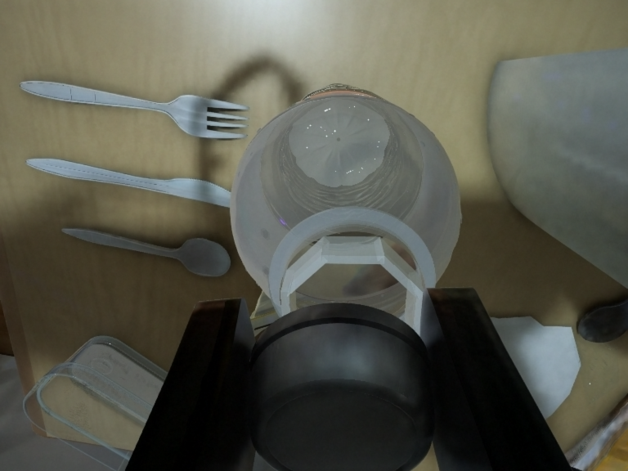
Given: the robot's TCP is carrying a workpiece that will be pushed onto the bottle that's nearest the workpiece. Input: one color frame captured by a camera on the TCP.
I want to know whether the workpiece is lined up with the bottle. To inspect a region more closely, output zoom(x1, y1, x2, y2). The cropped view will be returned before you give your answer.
zoom(210, 160, 490, 440)
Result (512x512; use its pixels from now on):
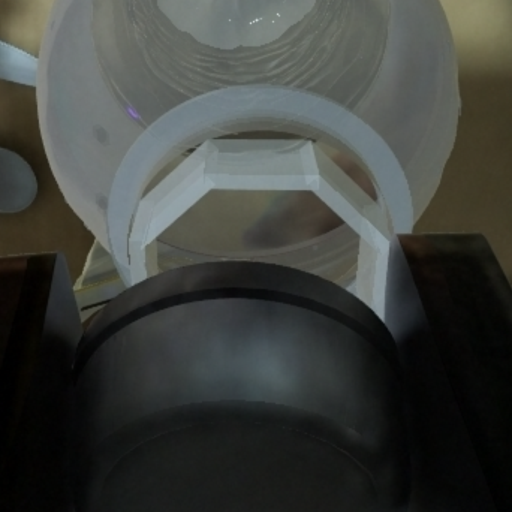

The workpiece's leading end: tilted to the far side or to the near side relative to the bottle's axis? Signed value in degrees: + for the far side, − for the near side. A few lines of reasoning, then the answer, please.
If it were straight, the workpiece would be seen about 45° from end-on
It's seen about 51° from end-on
Its back end leans 51 - 45 = 6° to the far side, so its leading end points to the near side
=> -6

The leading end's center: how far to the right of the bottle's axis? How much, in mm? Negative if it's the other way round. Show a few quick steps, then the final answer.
Leading end at (235, 389), bottle at (259, 289)
Gap along the axis ≈ 3.4 mm
Pushed straight on, it lands at (235, 362)
Its miss has a component of 26.2 px left
Scale that way ≈ 10.87 px/mm
Offset = 26.2 / 10.87 = 2.4 mm
=> -2.4

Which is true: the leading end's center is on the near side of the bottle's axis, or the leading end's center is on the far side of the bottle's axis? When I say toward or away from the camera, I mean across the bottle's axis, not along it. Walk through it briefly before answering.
Leading end at (235, 389), bottle at (259, 289)
Gap along the axis ≈ 3.4 mm
Pushed straight on, it lands at (235, 362)
Its miss has a component of 72.5 px to the far side
Scale that way ≈ 8.61 px/mm
Offset = 72.5 / 8.61 = 8.4 mm
=> Far side

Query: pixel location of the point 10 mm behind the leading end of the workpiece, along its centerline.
(236, 498)

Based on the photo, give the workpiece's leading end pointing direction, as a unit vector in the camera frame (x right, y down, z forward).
[0.05, -0.48, 0.87]
